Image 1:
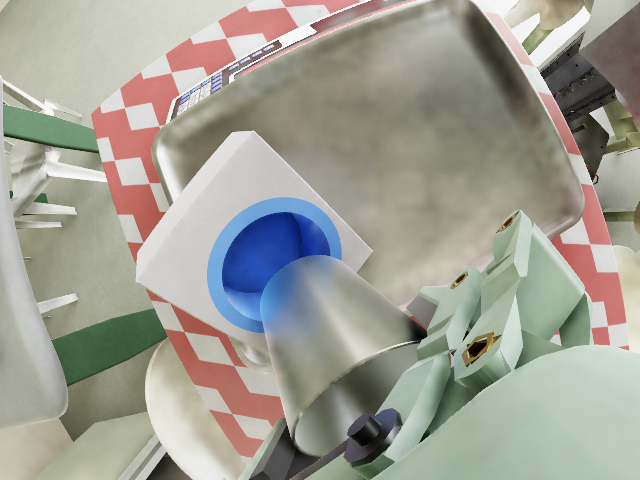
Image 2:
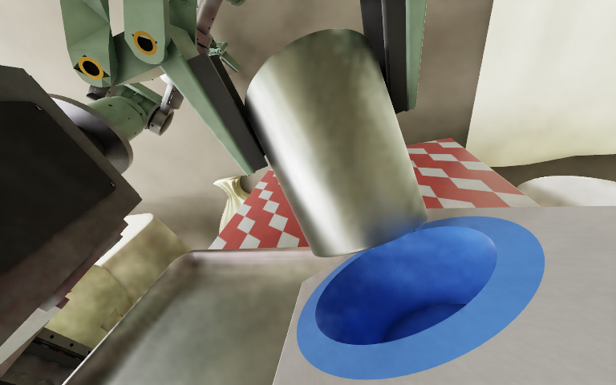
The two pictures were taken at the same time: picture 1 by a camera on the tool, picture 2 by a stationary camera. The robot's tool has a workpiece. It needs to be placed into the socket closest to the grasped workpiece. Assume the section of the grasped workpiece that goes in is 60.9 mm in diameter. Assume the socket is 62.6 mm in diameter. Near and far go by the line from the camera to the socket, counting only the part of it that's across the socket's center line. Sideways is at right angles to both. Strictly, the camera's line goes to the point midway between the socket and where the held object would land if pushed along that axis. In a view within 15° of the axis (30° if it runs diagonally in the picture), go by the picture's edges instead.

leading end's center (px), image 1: (309, 299)
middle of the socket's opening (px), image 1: (279, 270)
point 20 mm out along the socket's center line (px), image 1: (296, 285)
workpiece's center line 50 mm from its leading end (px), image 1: (350, 365)
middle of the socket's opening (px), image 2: (388, 270)
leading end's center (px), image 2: (365, 233)
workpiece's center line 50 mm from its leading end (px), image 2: (327, 139)
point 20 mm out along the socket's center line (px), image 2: (358, 222)
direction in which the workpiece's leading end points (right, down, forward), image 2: [0.36, 0.93, -0.10]
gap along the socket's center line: 11.3 mm
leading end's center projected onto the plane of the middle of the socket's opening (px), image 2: (378, 254)
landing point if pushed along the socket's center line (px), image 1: (299, 290)
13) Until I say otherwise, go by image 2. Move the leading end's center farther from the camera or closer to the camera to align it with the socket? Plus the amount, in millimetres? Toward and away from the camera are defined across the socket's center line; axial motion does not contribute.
closer, 19.2 mm
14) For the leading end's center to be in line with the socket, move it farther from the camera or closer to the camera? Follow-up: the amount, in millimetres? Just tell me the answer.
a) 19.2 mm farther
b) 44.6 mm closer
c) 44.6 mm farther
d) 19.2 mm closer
d
